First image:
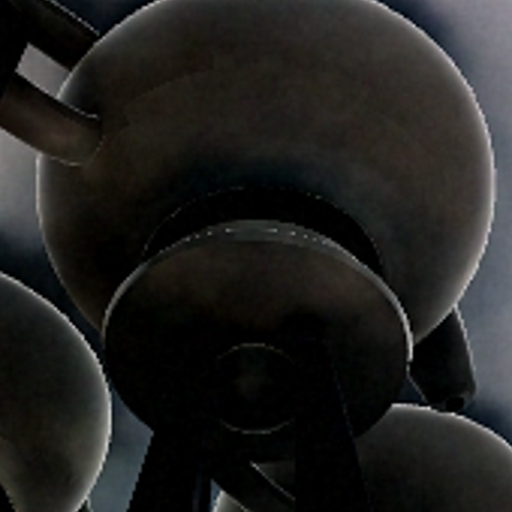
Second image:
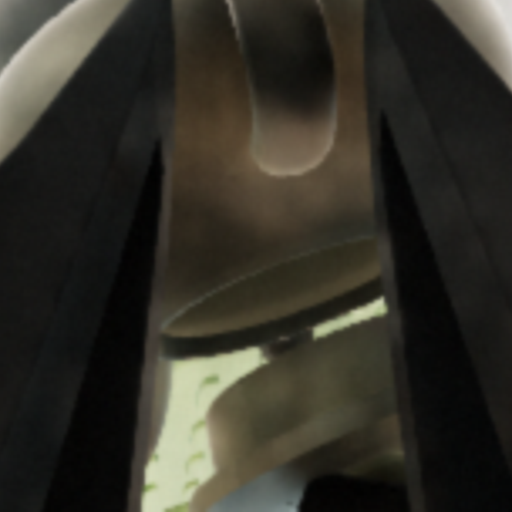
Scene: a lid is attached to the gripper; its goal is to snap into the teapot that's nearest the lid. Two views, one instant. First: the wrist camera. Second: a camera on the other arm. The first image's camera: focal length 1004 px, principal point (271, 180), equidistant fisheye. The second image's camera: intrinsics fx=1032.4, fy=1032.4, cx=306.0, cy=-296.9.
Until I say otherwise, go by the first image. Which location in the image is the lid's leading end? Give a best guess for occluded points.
(258, 314)
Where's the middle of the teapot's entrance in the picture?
(259, 288)
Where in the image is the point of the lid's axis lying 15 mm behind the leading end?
(254, 384)
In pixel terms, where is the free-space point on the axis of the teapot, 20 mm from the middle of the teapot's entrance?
(255, 377)
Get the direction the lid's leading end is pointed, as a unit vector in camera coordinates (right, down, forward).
[0.03, -0.55, 0.84]
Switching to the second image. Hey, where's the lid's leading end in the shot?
(337, 363)
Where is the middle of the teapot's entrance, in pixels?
(300, 296)
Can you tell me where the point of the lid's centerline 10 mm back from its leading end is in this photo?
(364, 452)
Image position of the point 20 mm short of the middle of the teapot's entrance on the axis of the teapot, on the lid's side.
(348, 467)
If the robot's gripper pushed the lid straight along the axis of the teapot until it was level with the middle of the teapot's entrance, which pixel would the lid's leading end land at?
(315, 287)
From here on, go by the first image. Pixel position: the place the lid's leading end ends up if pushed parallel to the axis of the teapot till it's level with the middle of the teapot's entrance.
(259, 275)
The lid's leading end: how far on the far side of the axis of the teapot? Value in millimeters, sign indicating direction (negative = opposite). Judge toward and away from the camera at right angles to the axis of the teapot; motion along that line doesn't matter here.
-2.7
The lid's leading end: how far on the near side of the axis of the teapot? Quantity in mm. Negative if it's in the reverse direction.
2.7
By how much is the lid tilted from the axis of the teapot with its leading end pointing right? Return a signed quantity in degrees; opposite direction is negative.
0.5
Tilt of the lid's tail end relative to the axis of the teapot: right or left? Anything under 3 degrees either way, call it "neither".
neither
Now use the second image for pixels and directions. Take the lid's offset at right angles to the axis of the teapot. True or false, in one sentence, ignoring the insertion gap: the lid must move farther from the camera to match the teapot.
True, it must move farther from the camera.
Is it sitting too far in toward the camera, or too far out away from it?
Too far in toward the camera
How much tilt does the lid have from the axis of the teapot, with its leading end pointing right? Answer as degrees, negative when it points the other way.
-0.8
